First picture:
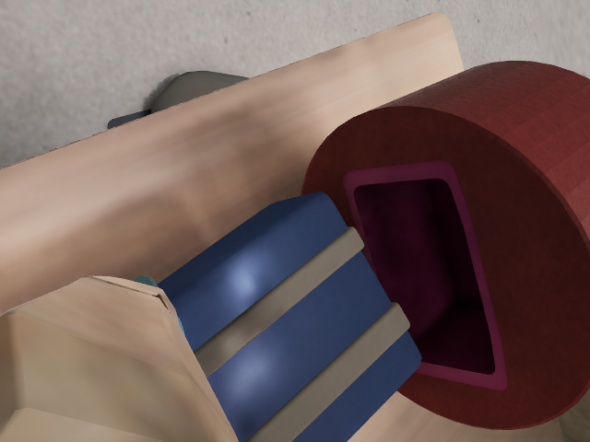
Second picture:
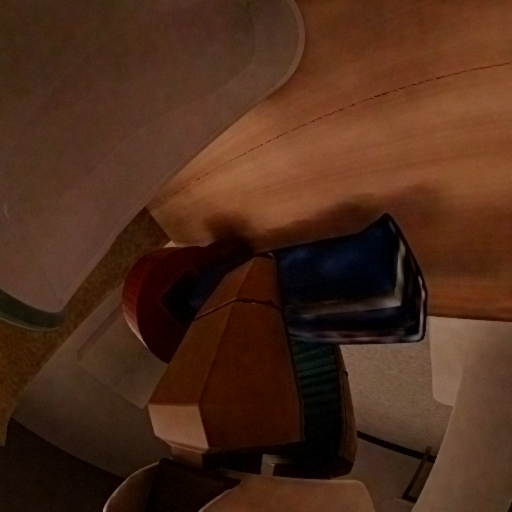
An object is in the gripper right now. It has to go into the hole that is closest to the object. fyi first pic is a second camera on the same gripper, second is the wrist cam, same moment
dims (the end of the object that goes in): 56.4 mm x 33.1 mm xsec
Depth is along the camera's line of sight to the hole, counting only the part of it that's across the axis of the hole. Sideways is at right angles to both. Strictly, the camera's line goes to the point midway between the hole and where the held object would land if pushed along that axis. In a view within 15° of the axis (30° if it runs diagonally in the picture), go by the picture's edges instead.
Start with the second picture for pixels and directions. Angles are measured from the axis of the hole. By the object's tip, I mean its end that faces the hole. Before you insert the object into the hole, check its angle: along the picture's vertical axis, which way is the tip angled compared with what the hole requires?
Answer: Down
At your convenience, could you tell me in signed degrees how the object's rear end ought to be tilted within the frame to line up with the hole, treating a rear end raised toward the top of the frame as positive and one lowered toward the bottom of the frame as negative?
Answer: -12°
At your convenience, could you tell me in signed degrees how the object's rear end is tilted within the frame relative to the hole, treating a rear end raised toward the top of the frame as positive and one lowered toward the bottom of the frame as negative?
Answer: +12°
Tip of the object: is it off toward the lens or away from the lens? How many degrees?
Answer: Away from the lens, 6°
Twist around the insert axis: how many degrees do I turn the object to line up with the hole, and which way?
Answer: 9°, clockwise
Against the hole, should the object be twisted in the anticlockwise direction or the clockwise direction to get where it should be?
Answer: clockwise
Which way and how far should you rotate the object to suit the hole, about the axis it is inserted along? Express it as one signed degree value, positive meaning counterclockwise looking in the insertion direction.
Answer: -9°
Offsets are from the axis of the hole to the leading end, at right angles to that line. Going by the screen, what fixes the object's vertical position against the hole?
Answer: Bring it lower
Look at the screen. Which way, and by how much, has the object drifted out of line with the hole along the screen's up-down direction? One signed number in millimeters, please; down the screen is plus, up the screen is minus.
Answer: -9.4 mm
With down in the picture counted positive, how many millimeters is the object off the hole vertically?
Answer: -9.4 mm
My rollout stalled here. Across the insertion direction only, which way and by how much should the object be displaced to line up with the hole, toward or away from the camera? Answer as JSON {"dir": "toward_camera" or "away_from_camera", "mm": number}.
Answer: {"dir": "toward_camera", "mm": 11.7}
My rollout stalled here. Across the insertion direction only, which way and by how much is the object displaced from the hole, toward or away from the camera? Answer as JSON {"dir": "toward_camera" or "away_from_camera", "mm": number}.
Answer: {"dir": "away_from_camera", "mm": 11.7}
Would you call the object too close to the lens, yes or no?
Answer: No
